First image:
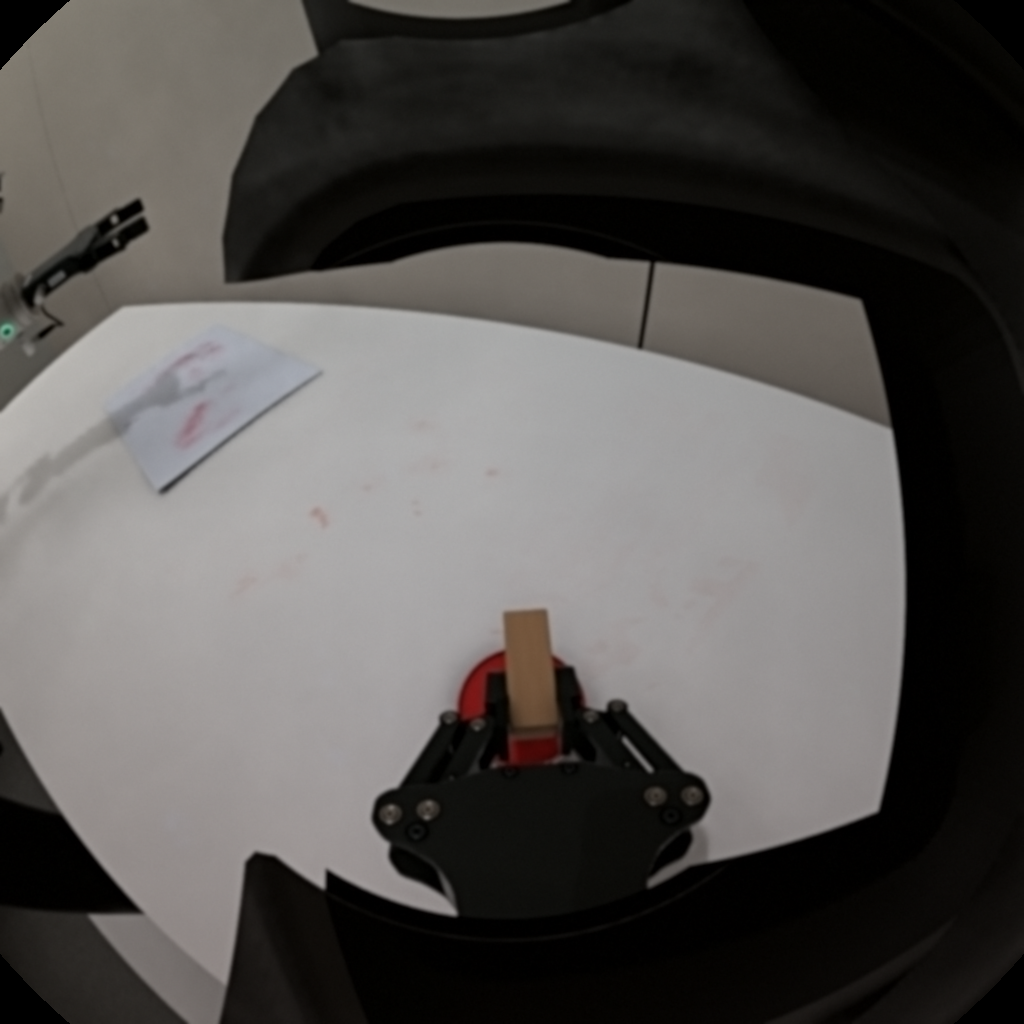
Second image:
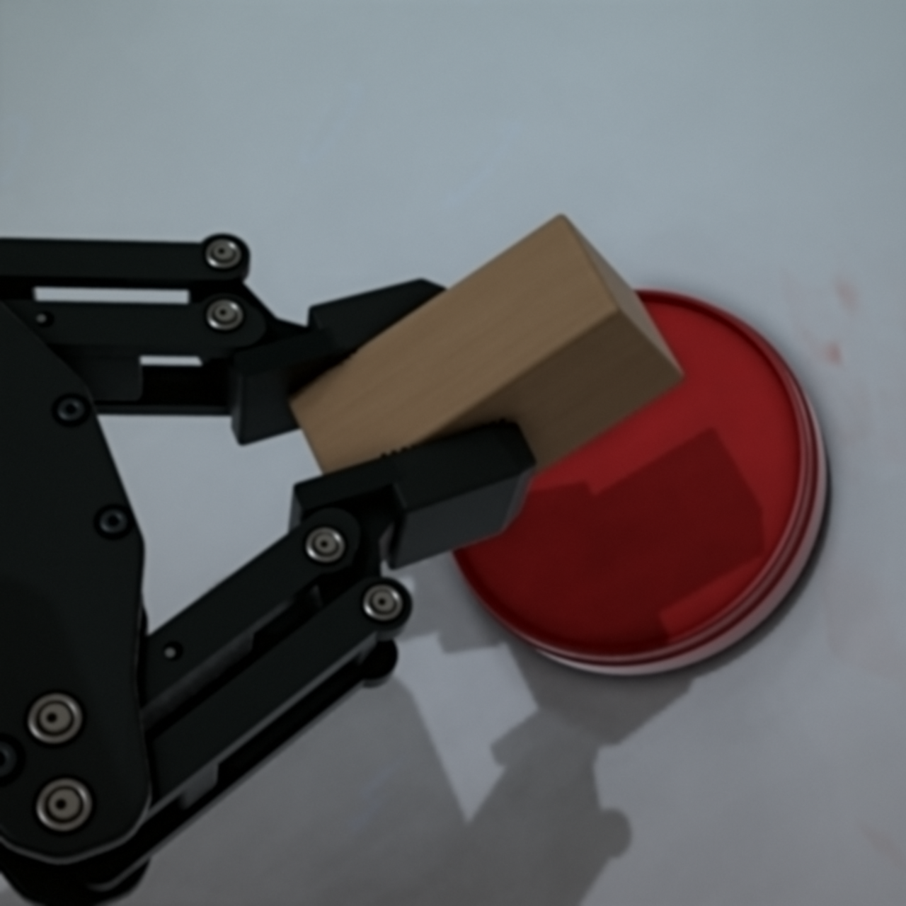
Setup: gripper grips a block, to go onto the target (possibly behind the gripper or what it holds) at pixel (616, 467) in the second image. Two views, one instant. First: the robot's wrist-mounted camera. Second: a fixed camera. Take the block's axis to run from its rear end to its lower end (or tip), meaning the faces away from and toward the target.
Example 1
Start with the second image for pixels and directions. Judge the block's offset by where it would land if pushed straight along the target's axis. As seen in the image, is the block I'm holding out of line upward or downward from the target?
downward

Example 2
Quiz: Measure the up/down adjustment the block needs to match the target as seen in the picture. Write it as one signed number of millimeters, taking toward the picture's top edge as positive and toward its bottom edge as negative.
+4.1 mm

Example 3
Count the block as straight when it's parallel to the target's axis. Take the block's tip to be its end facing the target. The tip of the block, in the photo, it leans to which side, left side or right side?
right

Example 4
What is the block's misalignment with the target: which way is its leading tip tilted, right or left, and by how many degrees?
Right, 3 degrees

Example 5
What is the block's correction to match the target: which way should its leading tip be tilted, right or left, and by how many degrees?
Left, 3 degrees

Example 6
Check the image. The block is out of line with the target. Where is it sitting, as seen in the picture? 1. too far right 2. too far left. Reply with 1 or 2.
2

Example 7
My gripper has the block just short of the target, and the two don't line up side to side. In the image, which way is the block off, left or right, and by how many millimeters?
Left, 1.5 mm

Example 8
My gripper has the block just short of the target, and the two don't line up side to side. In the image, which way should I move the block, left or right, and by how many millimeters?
Right, 1.5 mm
